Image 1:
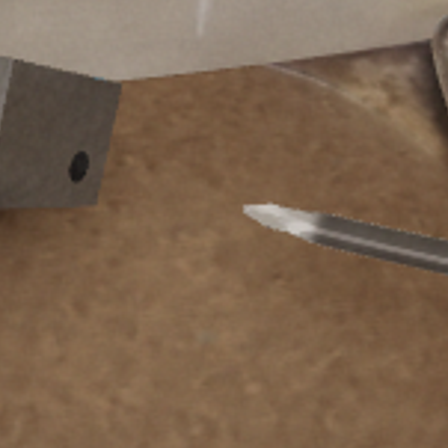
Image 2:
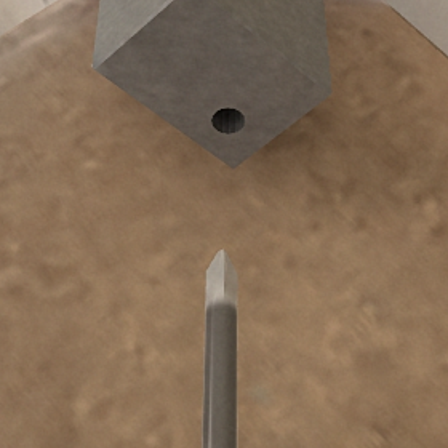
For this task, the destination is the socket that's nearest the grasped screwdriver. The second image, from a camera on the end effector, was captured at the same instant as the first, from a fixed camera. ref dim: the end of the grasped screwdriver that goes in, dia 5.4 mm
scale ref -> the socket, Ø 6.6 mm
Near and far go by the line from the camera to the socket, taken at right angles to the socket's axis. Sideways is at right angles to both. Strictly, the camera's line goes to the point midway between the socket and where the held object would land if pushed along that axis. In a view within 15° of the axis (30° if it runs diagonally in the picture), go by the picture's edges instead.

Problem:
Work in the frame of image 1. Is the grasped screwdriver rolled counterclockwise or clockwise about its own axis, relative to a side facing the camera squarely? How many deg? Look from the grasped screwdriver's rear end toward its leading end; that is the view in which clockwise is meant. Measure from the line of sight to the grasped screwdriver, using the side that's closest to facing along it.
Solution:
Can't tell exactly from this view: somewhere between 24° clockwise and 20° counterclockwise. A closer look or another angle would help.
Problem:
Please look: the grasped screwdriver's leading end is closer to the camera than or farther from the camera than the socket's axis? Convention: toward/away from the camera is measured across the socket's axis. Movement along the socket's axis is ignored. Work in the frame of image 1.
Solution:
Closer
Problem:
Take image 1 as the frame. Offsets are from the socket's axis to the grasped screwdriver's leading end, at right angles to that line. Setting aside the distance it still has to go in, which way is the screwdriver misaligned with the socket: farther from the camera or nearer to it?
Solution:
Nearer
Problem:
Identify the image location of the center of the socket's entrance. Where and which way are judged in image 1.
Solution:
(79, 167)
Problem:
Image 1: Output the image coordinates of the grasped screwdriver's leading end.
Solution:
(244, 209)
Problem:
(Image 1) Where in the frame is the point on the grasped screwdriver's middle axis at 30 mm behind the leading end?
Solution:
(411, 249)
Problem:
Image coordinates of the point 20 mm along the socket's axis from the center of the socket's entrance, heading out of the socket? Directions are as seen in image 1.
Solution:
(165, 190)
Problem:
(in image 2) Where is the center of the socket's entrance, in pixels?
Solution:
(228, 121)
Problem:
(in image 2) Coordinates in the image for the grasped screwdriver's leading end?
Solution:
(222, 251)
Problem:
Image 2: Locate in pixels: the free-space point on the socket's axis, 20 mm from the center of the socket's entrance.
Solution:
(228, 191)
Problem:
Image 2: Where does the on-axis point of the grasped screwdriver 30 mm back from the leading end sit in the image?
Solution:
(219, 393)
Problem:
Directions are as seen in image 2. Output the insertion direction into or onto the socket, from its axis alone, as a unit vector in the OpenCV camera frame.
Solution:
[-0.01, -0.69, 0.73]
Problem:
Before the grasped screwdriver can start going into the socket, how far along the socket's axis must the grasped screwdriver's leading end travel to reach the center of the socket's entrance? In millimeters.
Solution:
36.8 mm
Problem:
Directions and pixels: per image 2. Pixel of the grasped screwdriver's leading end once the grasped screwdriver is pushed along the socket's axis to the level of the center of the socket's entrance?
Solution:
(223, 113)
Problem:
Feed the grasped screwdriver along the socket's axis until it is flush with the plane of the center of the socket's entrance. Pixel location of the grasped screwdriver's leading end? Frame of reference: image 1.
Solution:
(74, 164)
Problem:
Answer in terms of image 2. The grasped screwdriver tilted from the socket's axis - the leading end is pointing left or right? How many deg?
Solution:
0°
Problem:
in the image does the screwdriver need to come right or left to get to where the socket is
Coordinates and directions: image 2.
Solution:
right
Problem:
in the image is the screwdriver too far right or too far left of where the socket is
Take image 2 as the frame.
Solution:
too far left
